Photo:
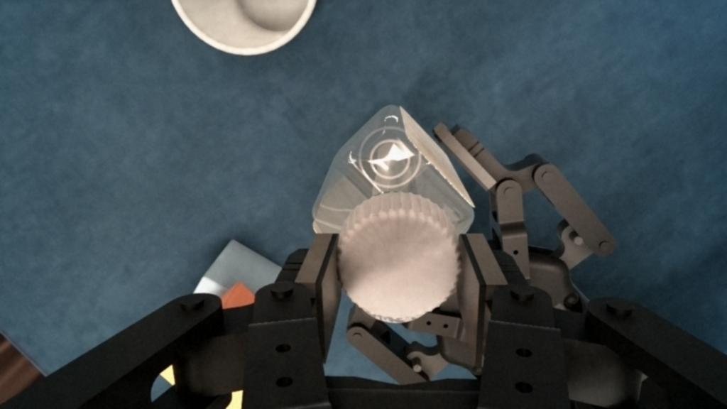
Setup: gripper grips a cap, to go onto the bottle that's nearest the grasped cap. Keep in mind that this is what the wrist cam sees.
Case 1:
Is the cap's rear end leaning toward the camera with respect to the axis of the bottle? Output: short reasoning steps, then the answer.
If it were straight, the cap would be seen about 22° from end-on
It's seen about 28° from end-on
Its rear end leans 28 - 22 = 6° away from the camera, so its leading end points toward the camera
Final answer: no
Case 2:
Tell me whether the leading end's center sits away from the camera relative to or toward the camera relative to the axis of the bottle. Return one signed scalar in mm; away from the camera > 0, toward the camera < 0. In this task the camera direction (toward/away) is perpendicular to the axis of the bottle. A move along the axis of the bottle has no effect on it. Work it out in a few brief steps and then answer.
Leading end at (397, 245), bottle at (396, 283)
Gap along the axis ≈ 9.5 mm
Pushed straight on, it lands at (396, 234)
Its miss has a component of 48.7 px toward the camera
Scale that way ≈ 2.78 px/mm
Offset = 48.7 / 2.78 = 17.5 mm
Final answer: -17.5
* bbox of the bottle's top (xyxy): [351, 242, 441, 322]
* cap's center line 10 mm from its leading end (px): (397, 261)
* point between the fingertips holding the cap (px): (399, 271)
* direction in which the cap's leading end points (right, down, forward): [0.05, -0.40, 0.92]
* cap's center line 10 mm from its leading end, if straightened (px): (398, 258)
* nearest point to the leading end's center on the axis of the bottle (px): (396, 296)
